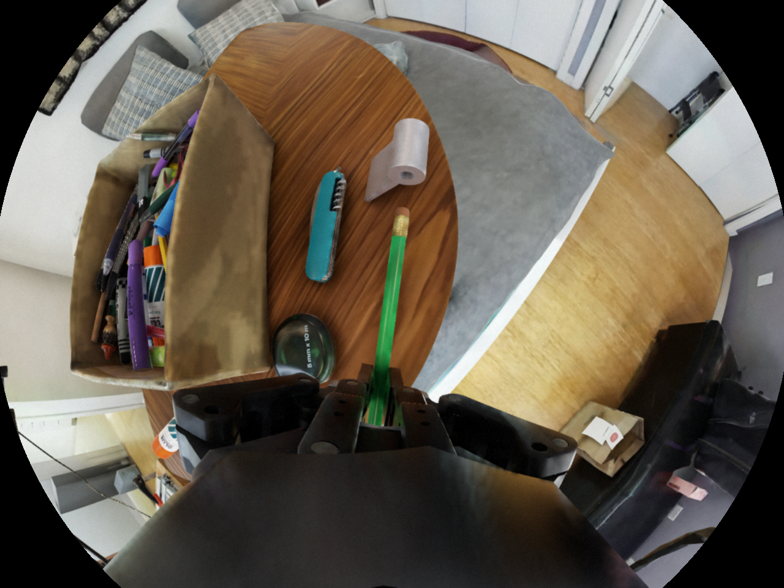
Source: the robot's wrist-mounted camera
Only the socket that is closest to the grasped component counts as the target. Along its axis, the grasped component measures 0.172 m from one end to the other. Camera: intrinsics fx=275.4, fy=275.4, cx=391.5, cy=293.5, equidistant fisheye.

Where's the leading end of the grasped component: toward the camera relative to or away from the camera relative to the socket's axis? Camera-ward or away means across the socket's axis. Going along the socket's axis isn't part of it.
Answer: toward
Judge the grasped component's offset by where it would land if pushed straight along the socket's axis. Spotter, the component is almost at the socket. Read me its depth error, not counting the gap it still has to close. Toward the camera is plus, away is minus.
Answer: +3.7 mm
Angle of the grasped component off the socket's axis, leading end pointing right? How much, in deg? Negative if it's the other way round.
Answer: 0
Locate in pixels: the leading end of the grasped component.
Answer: x=402, y=208
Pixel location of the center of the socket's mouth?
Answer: x=406, y=175
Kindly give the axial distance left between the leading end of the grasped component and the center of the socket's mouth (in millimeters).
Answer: 26.5 mm
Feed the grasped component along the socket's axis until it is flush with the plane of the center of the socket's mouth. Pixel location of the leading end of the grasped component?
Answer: x=407, y=173
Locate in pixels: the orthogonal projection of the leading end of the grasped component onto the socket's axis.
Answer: x=402, y=211
